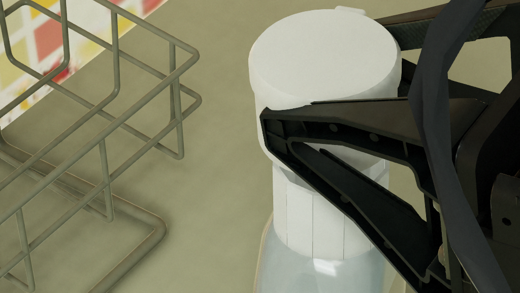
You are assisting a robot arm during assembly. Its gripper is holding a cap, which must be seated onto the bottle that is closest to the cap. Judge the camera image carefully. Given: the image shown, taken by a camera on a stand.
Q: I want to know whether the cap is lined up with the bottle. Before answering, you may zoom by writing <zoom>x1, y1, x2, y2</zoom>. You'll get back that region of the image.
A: <zoom>240, 0, 470, 230</zoom>
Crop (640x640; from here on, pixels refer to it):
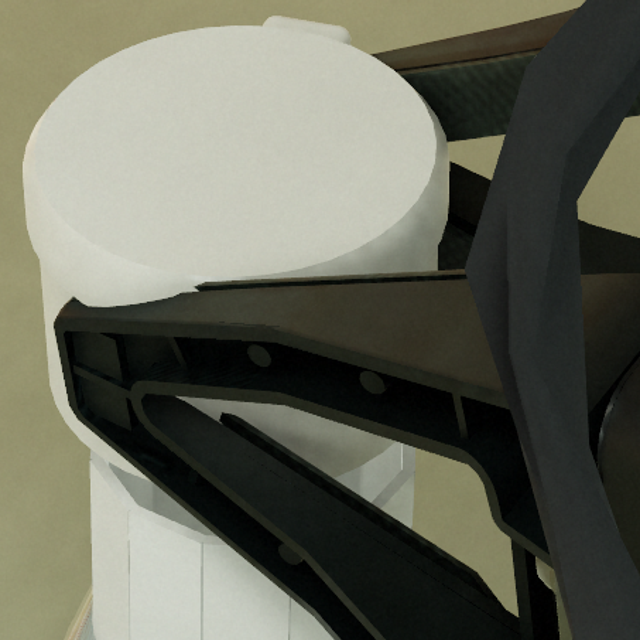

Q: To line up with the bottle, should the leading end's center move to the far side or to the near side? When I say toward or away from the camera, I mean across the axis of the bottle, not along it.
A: near side

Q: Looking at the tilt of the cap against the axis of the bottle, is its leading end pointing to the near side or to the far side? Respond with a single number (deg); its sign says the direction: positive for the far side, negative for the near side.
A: 2

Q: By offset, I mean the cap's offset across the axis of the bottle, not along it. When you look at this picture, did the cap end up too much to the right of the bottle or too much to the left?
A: left

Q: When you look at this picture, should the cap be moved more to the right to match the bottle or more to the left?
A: right

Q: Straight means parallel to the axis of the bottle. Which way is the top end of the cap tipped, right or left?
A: It's tipped left.
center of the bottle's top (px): [253, 437]
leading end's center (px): [242, 367]
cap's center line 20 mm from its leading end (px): [237, 227]
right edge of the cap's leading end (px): [436, 365]
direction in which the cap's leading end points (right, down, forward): [0.06, 0.74, 0.67]
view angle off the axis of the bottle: 49 deg
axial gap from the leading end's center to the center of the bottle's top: 8 mm
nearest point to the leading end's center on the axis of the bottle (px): [254, 381]
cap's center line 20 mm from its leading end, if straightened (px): [243, 222]
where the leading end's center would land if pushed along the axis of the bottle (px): [241, 423]
